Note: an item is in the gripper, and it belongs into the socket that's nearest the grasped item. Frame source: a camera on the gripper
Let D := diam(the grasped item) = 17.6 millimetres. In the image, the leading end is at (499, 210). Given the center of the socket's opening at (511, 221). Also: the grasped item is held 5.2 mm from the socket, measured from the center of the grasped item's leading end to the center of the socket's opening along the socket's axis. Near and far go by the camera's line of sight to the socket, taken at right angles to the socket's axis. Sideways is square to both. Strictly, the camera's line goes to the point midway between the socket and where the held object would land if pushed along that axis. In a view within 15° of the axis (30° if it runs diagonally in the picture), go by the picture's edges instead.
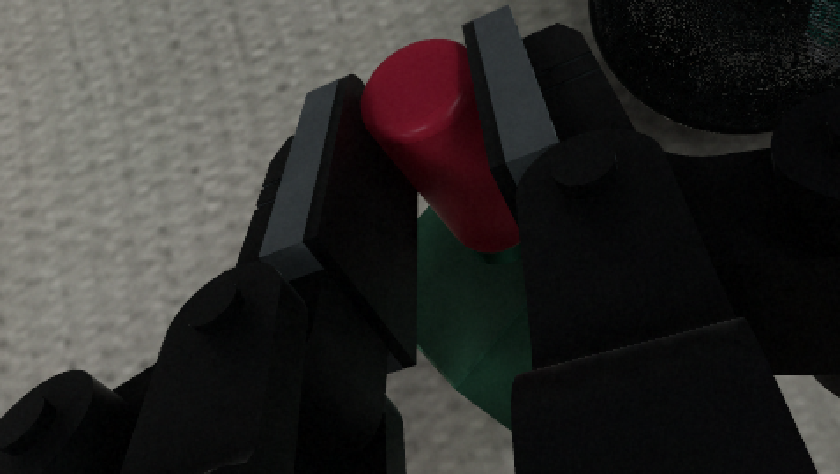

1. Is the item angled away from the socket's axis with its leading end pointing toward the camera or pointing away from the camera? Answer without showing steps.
Away
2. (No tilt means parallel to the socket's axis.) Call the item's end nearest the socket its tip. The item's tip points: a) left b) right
a
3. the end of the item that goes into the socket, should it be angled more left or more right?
right
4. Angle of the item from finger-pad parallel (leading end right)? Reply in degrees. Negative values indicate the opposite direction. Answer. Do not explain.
1
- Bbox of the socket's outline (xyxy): [468, 180, 557, 264]
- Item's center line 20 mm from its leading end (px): (455, 145)
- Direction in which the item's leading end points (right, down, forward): [0.38, 0.51, 0.78]
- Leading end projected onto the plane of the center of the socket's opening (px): (513, 227)
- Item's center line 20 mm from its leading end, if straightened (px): (433, 137)
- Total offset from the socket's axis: 1.7 mm
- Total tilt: 15°
